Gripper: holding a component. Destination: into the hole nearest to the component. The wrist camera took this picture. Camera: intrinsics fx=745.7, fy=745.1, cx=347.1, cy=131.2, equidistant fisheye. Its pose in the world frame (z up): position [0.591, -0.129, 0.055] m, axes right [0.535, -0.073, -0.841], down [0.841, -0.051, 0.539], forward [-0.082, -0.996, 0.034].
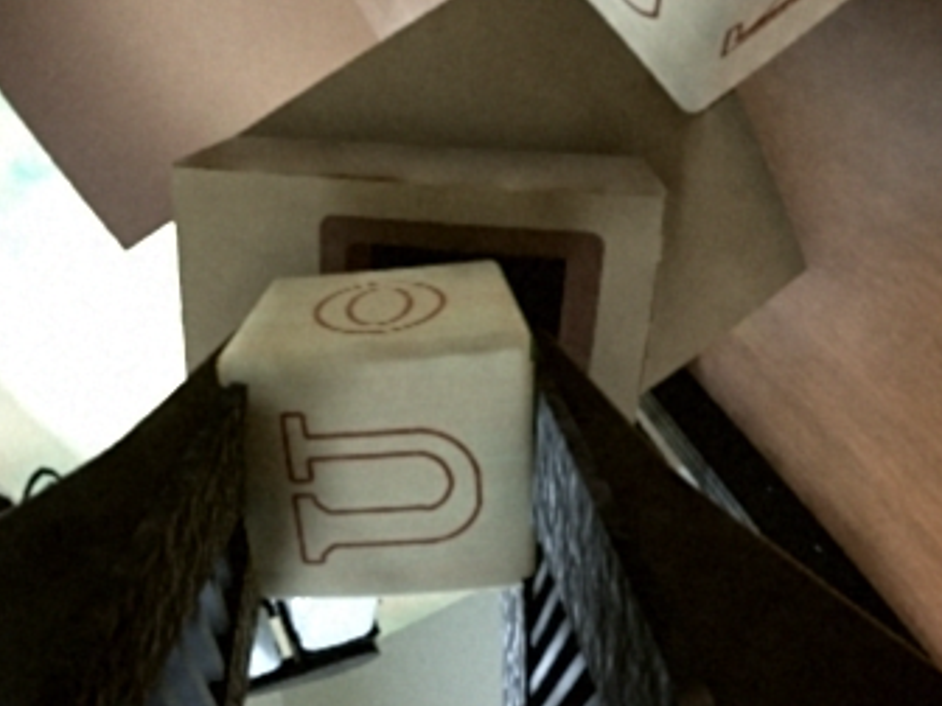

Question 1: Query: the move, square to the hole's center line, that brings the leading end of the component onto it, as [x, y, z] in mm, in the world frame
[3.9, 1.2, -5.8]

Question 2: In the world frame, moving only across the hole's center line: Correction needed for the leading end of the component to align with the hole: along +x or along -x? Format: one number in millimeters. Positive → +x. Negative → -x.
3.9

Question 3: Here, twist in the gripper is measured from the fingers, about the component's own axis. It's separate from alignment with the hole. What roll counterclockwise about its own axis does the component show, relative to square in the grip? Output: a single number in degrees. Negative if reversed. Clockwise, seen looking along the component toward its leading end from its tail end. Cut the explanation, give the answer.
8

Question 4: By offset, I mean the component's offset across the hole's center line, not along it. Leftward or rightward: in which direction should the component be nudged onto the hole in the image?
Rightward

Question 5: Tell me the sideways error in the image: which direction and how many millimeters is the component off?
Left, 6.8 mm

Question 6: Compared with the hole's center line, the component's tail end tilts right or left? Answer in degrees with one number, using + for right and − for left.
7

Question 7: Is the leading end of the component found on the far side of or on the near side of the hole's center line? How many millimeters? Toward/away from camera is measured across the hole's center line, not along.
far side, 2.0 mm

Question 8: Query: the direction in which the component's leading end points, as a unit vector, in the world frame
[-0.09, -0.99, -0.07]

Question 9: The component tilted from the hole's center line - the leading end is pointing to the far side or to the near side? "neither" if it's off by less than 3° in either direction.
far side

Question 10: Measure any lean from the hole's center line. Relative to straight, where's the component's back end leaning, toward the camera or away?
It's leaning toward the camera.

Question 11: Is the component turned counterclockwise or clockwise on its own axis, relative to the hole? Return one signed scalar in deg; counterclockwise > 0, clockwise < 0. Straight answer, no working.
8

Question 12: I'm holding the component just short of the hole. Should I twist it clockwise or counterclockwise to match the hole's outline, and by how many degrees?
Clockwise, 8 degrees.
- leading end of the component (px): (394, 375)
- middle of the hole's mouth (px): (452, 355)
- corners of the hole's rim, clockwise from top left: (345, 241), (575, 258), (550, 456), (343, 434)
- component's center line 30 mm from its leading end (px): (385, 488)
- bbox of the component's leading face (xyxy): [270, 257, 510, 475]
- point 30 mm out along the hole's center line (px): (418, 475)
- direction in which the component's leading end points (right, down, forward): [0.09, -0.06, 0.99]
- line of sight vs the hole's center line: 27°
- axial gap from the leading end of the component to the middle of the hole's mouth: 7.2 mm
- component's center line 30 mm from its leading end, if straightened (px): (336, 507)
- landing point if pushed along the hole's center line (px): (403, 352)
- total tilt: 11°
